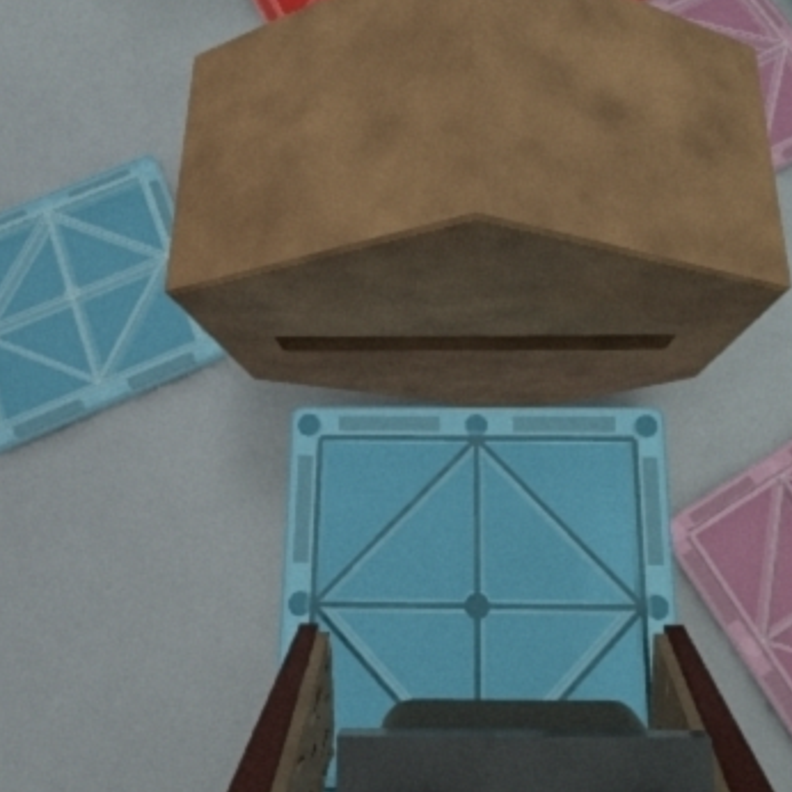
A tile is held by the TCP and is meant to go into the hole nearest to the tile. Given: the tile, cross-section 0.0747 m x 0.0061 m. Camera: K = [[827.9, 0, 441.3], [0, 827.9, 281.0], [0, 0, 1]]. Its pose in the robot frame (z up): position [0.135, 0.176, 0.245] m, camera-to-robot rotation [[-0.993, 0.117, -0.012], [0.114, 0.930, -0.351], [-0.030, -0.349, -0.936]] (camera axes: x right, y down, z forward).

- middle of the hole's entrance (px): (473,343)
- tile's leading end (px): (476,408)
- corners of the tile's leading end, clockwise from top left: (294,406), (660,407), (654,410), (300,409)
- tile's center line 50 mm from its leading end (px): (477,676)
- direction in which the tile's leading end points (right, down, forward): [0.01, -0.96, 0.27]
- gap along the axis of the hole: 12 mm
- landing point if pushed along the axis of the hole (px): (475,350)
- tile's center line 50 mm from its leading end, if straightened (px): (479,679)
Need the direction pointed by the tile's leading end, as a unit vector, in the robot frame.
[-0.12, -0.99, 0.08]
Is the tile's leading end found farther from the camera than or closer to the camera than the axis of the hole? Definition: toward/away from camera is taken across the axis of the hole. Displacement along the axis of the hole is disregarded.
farther
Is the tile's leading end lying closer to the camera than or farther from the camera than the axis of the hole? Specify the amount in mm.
farther, 5 mm
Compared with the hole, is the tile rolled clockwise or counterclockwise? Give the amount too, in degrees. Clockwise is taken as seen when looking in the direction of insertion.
0°
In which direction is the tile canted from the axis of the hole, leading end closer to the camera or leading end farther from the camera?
closer
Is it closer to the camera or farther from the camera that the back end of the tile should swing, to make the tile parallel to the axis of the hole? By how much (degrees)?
closer, 5°
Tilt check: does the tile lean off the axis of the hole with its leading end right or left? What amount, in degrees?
0°
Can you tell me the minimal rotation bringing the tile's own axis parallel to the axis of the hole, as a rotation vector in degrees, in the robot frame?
[5, -1, 0]
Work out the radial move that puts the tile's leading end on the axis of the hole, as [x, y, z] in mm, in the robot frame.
[0.5, -0.1, 5.2]
